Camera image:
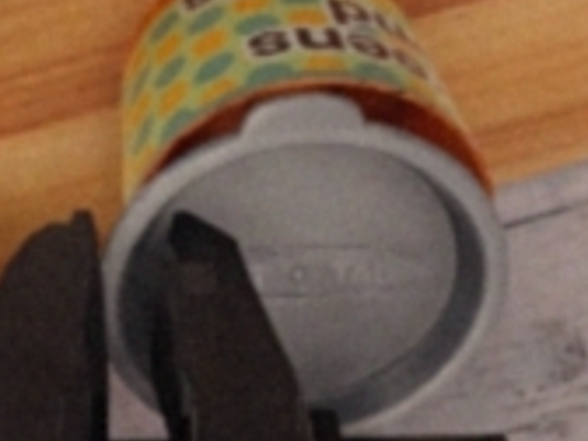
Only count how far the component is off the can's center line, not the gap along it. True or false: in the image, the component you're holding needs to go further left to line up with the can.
False

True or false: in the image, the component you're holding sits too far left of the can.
True

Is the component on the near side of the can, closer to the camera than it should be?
Yes

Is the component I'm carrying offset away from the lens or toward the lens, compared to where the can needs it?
It's offset toward the lens.
